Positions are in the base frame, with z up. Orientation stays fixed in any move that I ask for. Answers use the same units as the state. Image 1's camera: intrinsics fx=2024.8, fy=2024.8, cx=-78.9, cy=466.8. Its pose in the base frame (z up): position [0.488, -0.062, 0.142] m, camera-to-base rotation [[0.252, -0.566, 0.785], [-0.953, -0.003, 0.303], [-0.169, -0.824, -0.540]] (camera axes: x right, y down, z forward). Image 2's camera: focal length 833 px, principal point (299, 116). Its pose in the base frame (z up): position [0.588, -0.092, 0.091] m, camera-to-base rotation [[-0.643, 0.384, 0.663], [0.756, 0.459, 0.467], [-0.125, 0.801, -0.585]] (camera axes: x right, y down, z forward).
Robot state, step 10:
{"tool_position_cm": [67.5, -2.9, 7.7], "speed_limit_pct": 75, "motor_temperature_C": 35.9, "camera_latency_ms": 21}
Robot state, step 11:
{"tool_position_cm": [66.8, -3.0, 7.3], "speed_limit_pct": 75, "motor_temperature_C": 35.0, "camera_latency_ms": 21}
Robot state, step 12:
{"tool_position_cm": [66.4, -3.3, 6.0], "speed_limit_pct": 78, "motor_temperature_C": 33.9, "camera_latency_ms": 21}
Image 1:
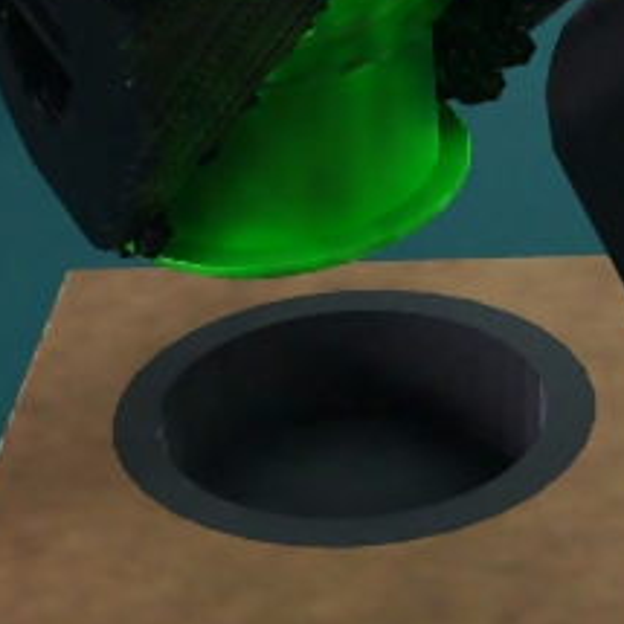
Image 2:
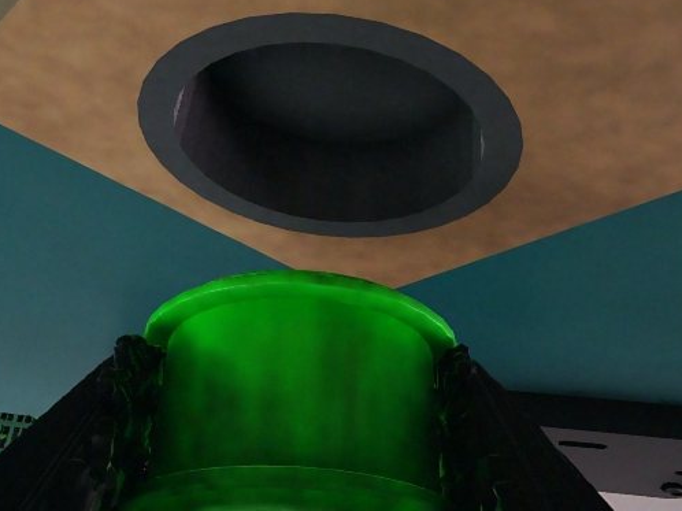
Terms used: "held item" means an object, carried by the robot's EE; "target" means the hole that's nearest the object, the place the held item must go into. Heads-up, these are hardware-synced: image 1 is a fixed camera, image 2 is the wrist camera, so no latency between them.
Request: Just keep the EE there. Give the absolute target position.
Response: [66.4, -3.3, 6.0]

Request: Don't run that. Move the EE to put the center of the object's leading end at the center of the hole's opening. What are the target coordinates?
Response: [65.6, -3.9, 4.0]

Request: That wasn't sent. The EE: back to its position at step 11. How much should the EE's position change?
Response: [0.4, 0.3, 1.3]
